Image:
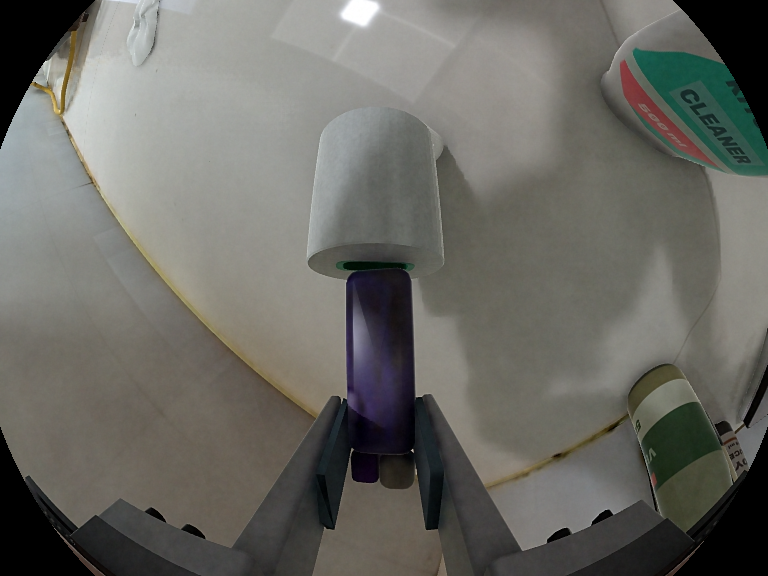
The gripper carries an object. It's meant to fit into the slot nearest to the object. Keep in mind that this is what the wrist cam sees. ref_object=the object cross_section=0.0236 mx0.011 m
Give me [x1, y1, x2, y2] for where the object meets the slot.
[220, 180, 540, 500]
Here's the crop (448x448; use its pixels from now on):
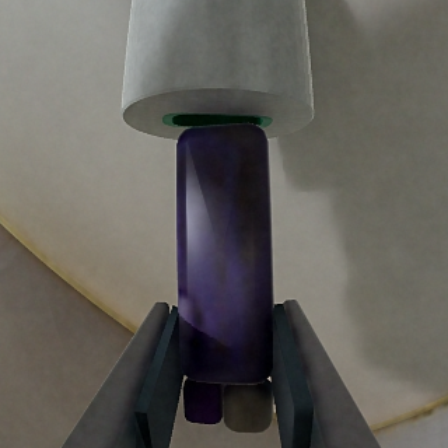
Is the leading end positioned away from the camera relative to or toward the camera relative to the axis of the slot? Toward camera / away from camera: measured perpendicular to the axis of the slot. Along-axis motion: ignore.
Toward
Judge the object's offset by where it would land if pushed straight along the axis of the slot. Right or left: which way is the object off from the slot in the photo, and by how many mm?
Right, 1.3 mm
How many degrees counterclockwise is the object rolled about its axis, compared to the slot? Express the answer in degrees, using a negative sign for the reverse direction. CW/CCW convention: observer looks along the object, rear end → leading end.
+18
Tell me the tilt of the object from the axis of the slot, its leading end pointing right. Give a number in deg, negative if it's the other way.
-1
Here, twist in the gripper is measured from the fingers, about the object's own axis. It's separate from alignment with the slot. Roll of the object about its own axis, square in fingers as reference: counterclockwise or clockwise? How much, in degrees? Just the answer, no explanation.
10 deg counterclockwise
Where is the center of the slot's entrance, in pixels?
(217, 121)
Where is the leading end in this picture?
(222, 126)
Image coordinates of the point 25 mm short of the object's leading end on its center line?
(224, 223)
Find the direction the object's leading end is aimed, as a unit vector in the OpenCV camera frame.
[-0.02, -0.98, 0.21]
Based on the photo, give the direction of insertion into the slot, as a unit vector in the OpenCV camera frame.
[0.00, -0.98, 0.20]
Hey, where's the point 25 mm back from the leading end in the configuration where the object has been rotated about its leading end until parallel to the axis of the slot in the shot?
(222, 223)
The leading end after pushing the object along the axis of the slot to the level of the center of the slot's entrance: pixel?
(222, 117)
